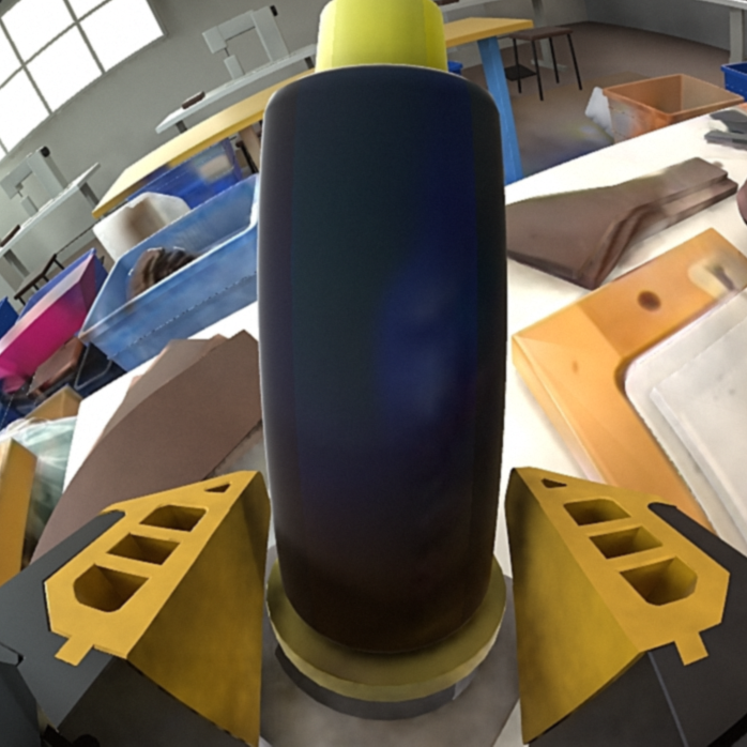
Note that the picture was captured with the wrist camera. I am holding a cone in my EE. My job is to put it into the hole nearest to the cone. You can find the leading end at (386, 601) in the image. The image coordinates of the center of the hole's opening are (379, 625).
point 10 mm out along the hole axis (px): (384, 606)
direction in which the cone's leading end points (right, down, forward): [0.00, 0.95, 0.30]
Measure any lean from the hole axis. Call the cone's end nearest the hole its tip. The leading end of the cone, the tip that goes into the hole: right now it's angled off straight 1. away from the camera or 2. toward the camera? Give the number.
1
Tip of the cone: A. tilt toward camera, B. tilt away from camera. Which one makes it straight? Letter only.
A
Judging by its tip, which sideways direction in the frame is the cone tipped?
Right
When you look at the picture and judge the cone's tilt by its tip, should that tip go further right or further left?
The tip should go further left.
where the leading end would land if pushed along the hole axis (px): (379, 625)
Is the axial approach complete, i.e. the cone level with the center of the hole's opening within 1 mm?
no
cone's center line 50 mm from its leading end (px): (383, 447)
